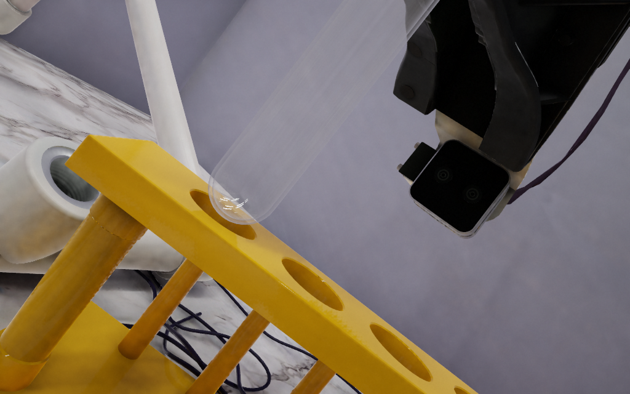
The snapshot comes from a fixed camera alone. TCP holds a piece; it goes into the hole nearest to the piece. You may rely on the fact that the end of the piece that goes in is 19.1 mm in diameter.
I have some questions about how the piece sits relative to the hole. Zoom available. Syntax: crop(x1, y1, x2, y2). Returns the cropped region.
crop(110, 60, 380, 330)
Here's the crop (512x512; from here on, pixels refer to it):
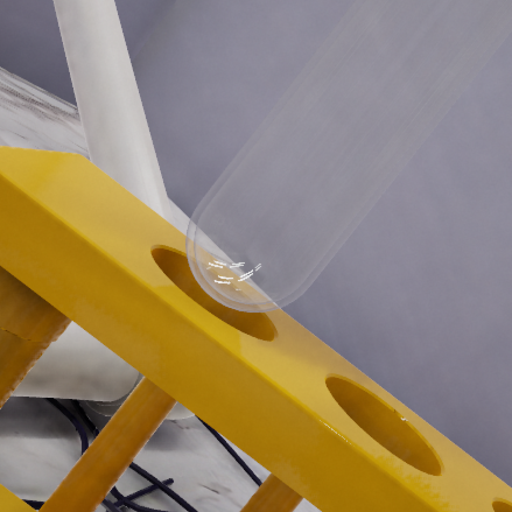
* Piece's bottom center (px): (214, 297)
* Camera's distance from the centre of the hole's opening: 12.5 cm
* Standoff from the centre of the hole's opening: 0.4 mm
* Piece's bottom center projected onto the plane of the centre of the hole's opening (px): (213, 299)
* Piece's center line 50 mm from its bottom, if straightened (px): (431, 16)
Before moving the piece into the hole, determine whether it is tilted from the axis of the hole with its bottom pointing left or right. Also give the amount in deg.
Left, 0.2°
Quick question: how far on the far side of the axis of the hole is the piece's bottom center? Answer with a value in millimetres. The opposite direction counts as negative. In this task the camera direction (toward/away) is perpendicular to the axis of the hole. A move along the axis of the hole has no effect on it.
-4.3
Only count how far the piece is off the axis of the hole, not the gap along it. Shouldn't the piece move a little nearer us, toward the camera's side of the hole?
No
